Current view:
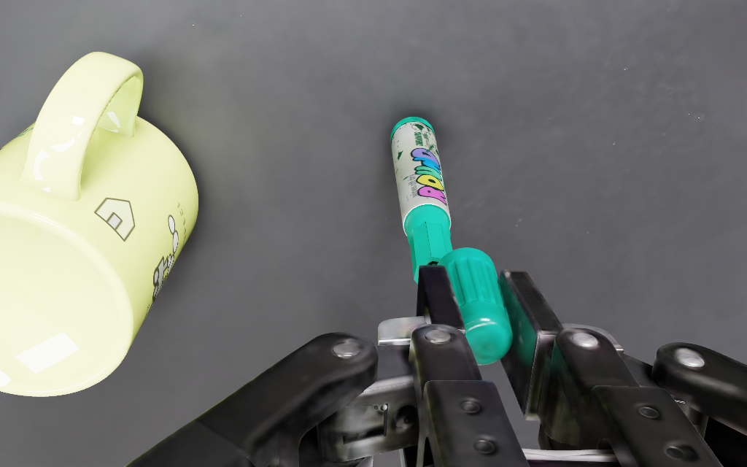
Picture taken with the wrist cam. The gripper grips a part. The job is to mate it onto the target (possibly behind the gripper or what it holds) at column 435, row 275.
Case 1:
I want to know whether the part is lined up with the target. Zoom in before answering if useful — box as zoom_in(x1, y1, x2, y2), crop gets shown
zoom_in(340, 180, 570, 410)
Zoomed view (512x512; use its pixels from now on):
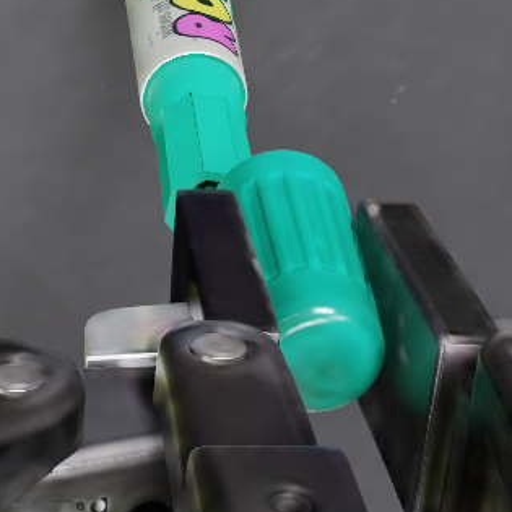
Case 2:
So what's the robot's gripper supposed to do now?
Tilt the part's back end 3 degrees further from the camera, pivoting on its leading end. Shift the part 8.2 mm to the left and 3.5 mm further from the camera. Then slide it straight on.
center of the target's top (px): (212, 211)
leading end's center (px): (276, 209)
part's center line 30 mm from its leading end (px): (313, 351)
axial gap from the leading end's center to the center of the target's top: 7.5 mm
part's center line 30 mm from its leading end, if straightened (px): (313, 361)
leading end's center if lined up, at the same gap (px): (218, 243)
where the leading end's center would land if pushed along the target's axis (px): (269, 177)
